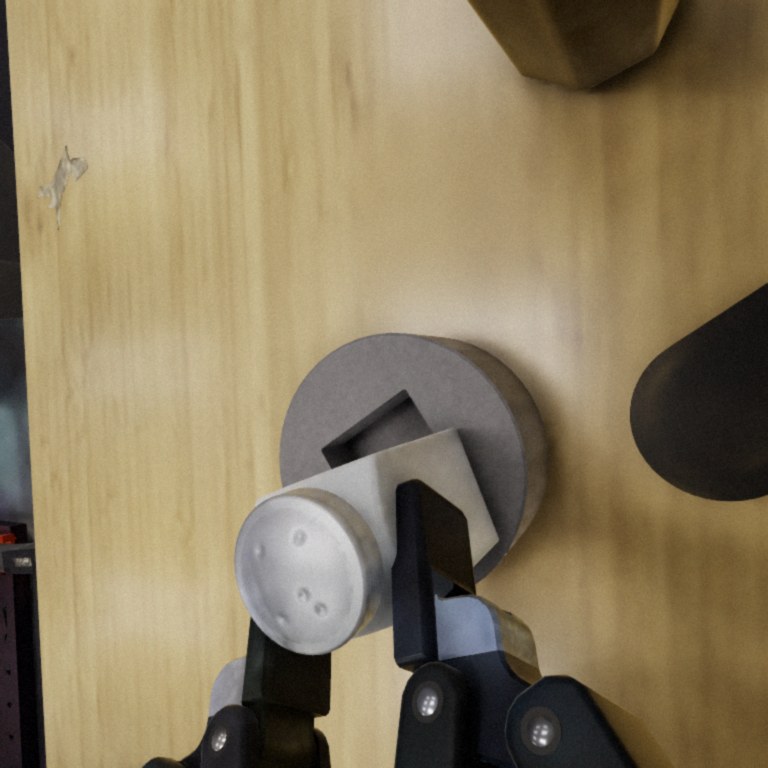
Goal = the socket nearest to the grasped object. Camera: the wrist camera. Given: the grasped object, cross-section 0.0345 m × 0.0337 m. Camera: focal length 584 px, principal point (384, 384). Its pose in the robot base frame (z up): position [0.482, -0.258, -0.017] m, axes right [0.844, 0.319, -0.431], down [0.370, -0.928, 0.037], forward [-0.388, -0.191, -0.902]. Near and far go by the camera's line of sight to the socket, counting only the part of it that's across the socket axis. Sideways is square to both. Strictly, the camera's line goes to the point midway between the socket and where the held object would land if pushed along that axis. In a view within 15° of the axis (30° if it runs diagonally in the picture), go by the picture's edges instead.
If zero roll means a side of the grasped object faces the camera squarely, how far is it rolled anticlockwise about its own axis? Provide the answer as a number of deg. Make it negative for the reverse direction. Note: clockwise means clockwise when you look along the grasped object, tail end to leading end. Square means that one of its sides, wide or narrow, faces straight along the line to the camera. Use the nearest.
-10.4
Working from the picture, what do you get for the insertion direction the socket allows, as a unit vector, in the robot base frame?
[0.00, 0.00, -1.00]
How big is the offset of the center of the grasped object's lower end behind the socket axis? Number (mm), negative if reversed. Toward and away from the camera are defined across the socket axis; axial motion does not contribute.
-6.4
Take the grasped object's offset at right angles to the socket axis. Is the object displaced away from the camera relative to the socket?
No
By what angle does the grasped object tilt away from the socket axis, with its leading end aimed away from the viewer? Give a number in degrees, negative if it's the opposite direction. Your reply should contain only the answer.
-1.4
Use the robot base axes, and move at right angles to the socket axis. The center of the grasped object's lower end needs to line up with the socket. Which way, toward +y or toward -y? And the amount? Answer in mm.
+y, 3.5 mm
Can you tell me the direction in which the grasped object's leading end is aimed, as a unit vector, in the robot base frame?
[0.02, 0.02, -1.00]
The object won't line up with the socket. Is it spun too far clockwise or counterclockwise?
It's spun 11.8° too far clockwise.
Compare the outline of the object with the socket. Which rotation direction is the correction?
Counterclockwise
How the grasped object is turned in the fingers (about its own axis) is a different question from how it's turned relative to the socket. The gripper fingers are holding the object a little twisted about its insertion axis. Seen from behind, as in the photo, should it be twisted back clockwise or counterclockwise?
Counterclockwise
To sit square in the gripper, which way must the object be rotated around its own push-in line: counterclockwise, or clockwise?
It must be rotated counterclockwise, by 1.7 degrees.
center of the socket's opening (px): (390, 468)
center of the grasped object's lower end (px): (425, 500)
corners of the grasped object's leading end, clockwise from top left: (358, 463), (456, 426), (500, 540), (397, 569)
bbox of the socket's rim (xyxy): [320, 388, 468, 547]
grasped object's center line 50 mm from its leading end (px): (336, 551)
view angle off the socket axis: 26.9 deg
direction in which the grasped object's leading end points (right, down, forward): [0.45, -0.05, 0.89]
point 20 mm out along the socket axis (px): (359, 481)
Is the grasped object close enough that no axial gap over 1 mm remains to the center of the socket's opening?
yes
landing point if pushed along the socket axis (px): (426, 499)
